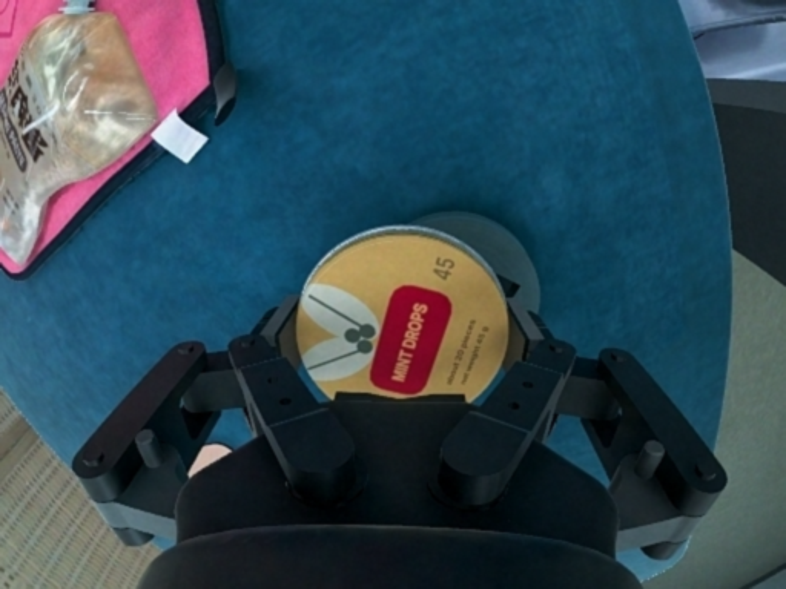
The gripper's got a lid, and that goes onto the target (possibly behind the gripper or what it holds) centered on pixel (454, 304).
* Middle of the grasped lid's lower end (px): (402, 330)
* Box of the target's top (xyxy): [366, 220, 540, 373]
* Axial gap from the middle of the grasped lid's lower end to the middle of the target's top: 25 mm
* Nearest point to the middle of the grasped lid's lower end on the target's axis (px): (455, 337)
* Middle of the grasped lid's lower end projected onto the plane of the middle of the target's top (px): (407, 298)
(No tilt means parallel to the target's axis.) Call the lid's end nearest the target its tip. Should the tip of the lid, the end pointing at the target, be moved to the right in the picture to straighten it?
Yes
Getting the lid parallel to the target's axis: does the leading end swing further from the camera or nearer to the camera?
Nearer
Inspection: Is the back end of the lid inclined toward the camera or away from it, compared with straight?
The back end is inclined 6° toward the camera.
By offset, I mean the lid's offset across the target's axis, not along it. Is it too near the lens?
Yes
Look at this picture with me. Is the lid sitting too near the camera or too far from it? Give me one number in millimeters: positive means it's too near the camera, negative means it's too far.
+2 mm
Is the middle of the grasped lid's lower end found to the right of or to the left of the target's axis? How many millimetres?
Left, 20 mm
